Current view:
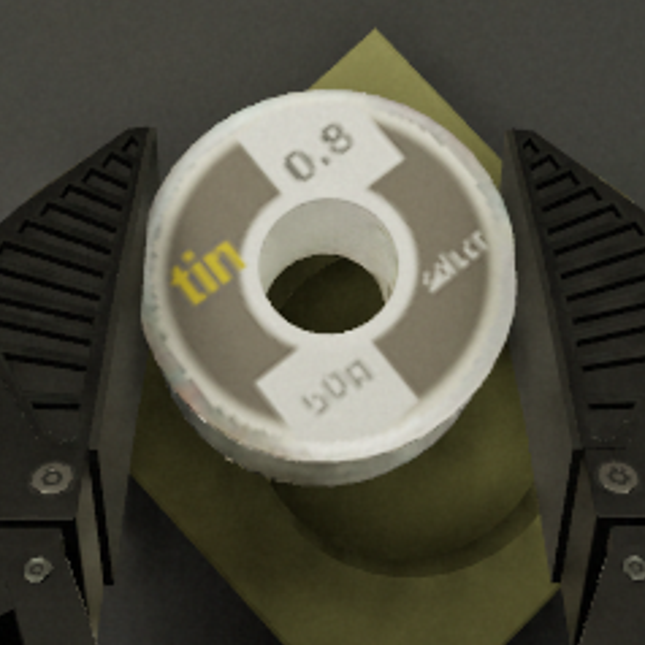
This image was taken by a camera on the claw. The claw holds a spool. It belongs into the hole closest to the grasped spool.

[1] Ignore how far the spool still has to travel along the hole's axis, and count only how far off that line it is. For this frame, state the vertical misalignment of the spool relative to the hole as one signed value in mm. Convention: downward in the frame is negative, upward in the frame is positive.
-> +15.4 mm

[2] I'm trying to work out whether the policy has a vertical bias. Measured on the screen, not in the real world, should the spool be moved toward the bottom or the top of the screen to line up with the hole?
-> Bottom

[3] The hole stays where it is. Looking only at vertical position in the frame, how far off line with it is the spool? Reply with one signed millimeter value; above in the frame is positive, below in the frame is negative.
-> +15.4 mm

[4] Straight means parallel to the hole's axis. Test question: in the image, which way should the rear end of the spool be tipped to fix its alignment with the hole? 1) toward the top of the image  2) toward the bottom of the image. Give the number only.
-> 2

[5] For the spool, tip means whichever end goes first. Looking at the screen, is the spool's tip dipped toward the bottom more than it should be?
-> Yes

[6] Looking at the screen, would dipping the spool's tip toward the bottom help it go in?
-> No

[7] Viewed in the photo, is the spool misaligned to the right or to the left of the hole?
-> Left
